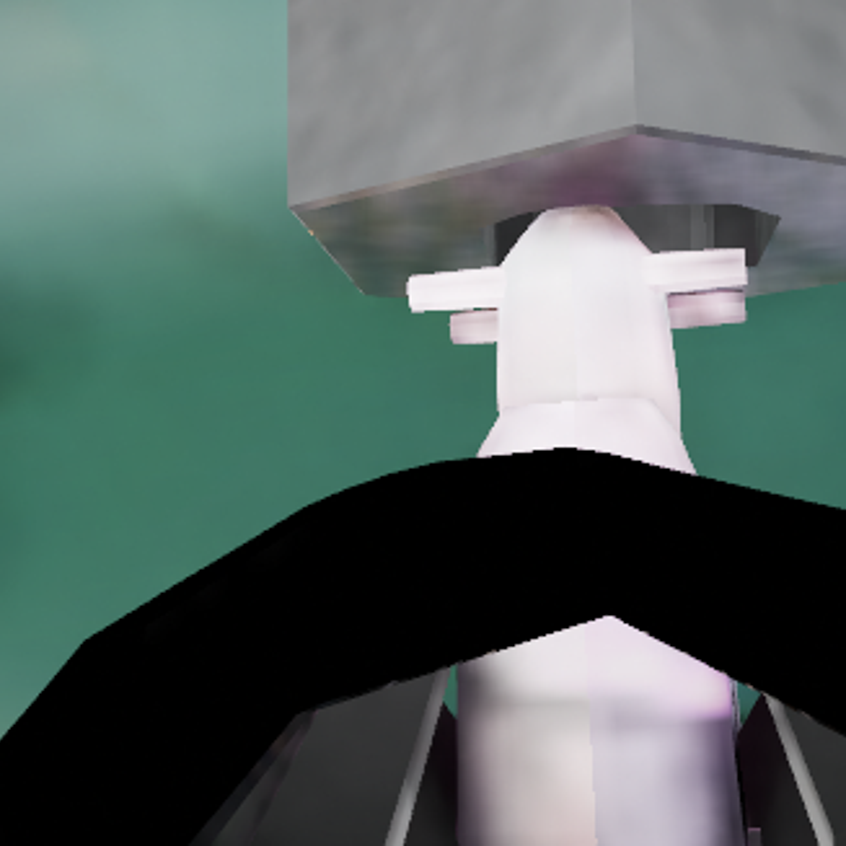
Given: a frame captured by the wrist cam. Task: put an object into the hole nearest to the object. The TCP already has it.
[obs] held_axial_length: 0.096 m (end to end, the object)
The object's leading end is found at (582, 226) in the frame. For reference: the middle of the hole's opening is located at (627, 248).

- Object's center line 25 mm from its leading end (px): (597, 481)
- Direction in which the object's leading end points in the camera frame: [-0.05, -0.99, 0.15]

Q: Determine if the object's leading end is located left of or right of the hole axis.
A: Left

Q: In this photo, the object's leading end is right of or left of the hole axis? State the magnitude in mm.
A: 5 mm left

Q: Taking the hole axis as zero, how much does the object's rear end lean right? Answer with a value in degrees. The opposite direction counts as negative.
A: 1

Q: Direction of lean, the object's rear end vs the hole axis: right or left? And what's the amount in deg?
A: 1° right

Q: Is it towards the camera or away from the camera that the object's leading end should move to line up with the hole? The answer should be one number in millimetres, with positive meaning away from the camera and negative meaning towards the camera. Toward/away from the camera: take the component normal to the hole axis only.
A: 19

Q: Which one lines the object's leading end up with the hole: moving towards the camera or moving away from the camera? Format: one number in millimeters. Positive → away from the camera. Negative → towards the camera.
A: 19
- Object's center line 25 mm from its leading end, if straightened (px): (591, 481)

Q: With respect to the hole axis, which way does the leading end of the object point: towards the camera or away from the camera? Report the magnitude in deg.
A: 0°
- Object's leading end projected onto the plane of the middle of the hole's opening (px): (581, 201)
